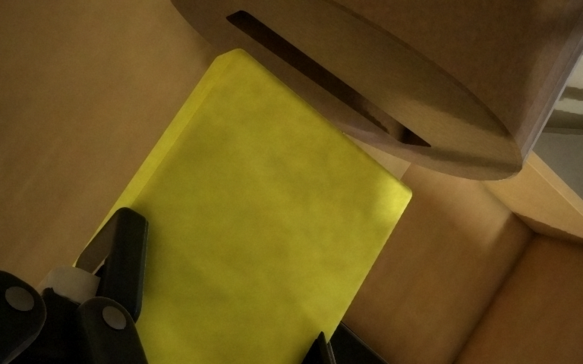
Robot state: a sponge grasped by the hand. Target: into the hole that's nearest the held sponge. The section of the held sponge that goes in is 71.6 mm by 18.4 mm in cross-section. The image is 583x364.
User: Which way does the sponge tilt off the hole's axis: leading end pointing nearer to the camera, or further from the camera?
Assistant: Further
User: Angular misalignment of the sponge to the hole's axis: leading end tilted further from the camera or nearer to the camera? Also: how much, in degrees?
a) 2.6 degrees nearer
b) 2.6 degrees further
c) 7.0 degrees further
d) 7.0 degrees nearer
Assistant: c
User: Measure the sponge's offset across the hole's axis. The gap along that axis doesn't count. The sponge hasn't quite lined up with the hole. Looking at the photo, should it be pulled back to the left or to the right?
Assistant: It should be pulled back to the left.
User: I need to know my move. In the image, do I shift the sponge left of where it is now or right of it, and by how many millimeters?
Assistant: Left of it, 3.0 mm
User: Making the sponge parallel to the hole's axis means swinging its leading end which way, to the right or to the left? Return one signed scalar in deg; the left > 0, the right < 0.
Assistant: +2.4
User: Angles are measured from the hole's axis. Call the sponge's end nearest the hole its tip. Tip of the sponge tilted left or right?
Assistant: Right
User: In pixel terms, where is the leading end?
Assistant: (321, 124)
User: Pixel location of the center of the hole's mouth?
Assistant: (332, 84)
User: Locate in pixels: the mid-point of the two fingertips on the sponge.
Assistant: (210, 287)
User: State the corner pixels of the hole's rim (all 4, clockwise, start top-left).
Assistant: (223, 17), (243, 9), (435, 147), (401, 143)
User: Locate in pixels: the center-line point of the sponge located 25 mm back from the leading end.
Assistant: (277, 194)
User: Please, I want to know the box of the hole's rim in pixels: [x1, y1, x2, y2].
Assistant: [223, 9, 435, 147]
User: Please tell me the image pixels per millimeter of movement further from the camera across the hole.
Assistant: 0.8
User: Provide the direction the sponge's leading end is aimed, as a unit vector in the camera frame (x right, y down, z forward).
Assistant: [0.52, -0.83, 0.20]
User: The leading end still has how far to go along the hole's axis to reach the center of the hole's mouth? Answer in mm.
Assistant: 12.2 mm
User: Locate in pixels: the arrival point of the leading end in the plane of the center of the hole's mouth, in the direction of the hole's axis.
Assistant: (340, 89)
